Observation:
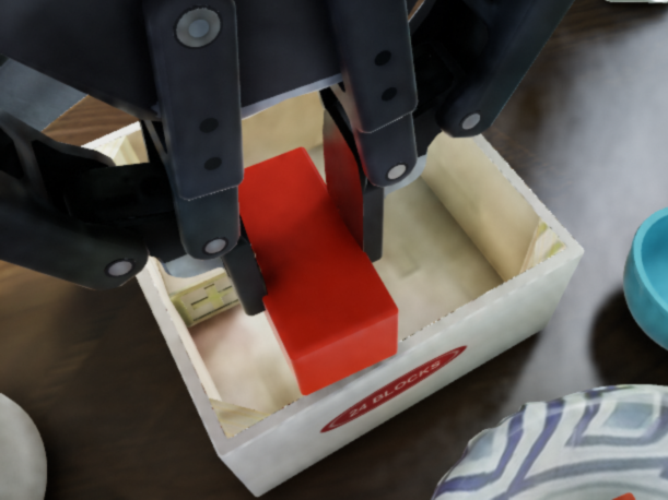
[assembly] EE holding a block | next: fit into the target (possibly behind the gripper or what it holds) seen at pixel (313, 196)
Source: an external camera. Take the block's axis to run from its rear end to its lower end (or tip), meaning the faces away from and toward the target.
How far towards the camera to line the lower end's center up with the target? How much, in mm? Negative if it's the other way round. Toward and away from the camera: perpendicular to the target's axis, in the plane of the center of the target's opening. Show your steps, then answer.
Lower end at (308, 290), target at (313, 196)
Gap along the axis ≈ 14.2 mm
Pushed straight in, it lands at (312, 310)
Its miss has a component of 112.1 px nearer to the camera
Scale that way ≈ 2.6 px/mm
Offset = 112.1 / 2.6 = 43.1 mm
Answer: -43.1
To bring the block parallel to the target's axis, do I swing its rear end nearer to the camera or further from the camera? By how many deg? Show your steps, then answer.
If it were straight, the block would be seen about 27° from end-on
It's seen about 28° from end-on
Its rear end leans 28 - 27 = 1° further from the camera, so its lower end points nearer to the camera
Answer: nearer, 1°
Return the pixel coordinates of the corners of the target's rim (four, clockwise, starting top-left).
(89, 150), (373, 25), (567, 248), (226, 440)
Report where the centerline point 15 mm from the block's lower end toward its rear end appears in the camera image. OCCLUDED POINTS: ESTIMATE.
(303, 266)
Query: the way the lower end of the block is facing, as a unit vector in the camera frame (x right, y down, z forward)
[0.04, 0.53, 0.85]
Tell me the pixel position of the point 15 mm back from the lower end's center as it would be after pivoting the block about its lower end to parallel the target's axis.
(303, 266)
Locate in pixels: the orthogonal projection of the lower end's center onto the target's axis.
(309, 172)
